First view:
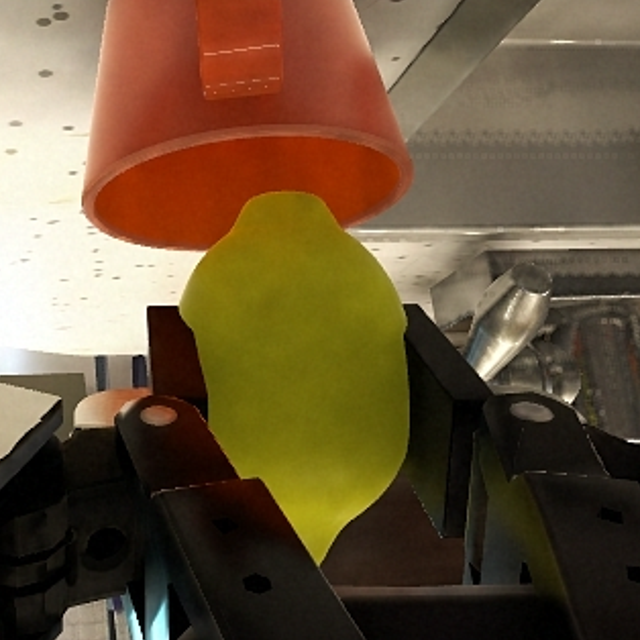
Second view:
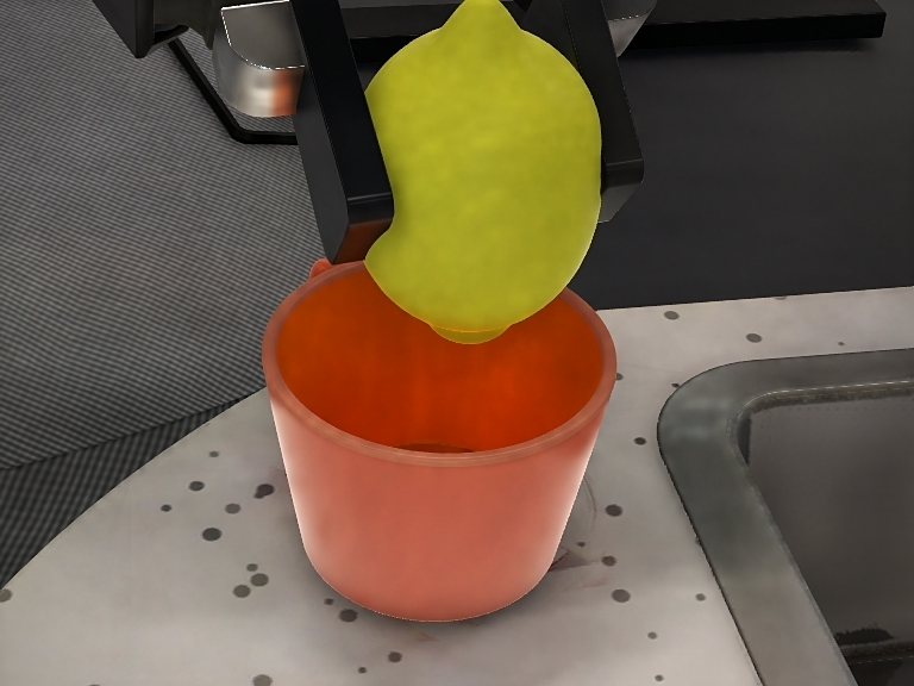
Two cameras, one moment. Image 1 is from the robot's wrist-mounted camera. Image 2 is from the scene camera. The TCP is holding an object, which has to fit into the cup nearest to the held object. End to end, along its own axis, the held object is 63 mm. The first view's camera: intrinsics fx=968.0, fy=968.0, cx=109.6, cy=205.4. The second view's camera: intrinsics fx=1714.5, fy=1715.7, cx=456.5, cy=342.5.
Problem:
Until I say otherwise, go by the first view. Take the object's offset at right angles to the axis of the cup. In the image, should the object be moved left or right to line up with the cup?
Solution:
Left
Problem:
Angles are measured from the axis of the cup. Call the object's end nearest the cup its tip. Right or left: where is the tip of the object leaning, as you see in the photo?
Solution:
right
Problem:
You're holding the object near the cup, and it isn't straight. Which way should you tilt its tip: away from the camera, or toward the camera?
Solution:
away
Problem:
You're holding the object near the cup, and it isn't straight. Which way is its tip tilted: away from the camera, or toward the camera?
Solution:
toward
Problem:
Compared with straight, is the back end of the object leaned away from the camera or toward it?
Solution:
Away from the camera
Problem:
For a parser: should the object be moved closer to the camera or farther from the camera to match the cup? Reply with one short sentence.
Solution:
It should be moved farther from the camera.
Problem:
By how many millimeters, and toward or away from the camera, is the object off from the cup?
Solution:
3 mm toward the camera.
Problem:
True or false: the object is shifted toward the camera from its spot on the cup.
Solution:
True
